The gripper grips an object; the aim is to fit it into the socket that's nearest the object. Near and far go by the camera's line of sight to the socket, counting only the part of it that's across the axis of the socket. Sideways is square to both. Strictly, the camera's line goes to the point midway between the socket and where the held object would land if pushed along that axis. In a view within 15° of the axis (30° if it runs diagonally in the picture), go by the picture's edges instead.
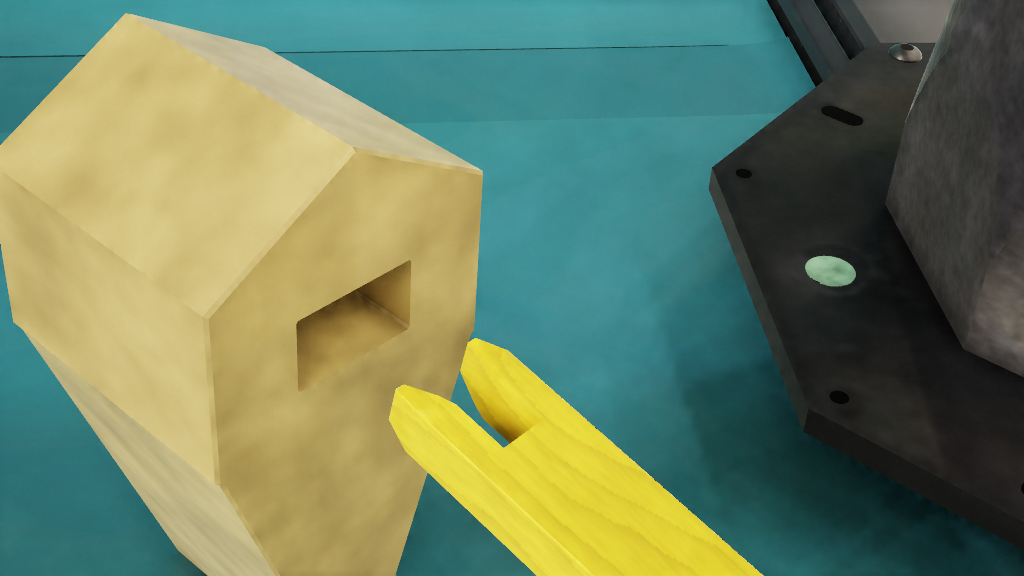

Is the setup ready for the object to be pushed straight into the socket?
No. Tilt the object's rear end 8 deg toward the top of the picture and 10 deg to the near side, pivoting on its leading end. Then slide it straight in.
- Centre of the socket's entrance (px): (355, 325)
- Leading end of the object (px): (431, 377)
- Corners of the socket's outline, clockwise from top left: (296, 322), (411, 258), (409, 328), (298, 393)
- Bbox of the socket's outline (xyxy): [296, 258, 411, 393]
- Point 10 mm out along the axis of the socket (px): (403, 357)
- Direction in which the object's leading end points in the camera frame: [-0.70, -0.61, 0.37]
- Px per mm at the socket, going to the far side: 4.1
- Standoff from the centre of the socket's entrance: 16 mm
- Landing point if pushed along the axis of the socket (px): (355, 325)
